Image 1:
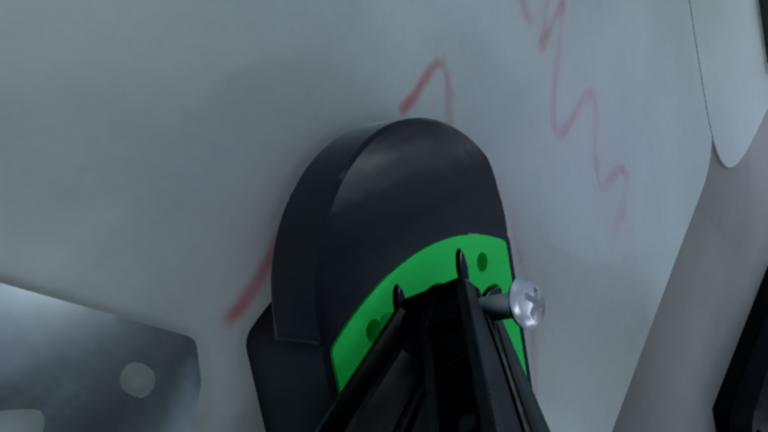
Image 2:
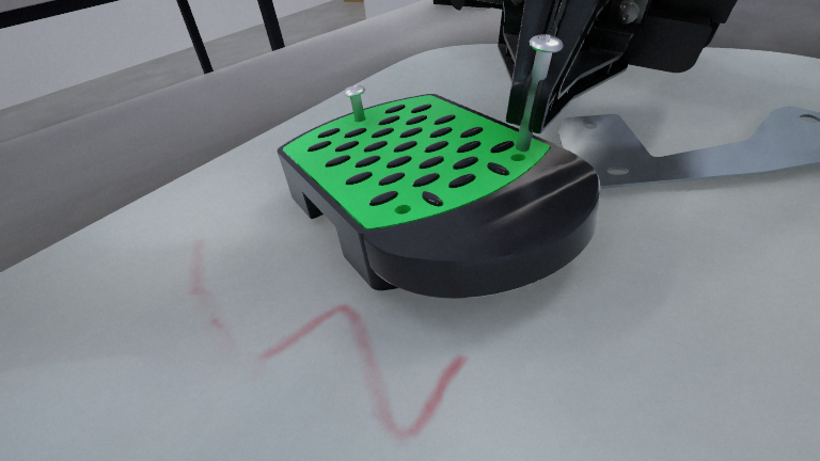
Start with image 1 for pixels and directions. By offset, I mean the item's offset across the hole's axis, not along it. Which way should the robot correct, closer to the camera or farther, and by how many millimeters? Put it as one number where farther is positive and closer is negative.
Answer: +1 mm

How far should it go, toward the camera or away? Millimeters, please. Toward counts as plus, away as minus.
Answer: -1 mm

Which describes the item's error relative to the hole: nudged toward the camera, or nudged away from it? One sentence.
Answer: It's nudged toward the camera.

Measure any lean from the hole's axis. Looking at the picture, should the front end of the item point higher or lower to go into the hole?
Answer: higher

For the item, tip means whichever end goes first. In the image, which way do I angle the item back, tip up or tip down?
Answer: Tip up

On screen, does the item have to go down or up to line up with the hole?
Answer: Down

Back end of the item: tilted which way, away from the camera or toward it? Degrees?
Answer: Toward the camera, 9°
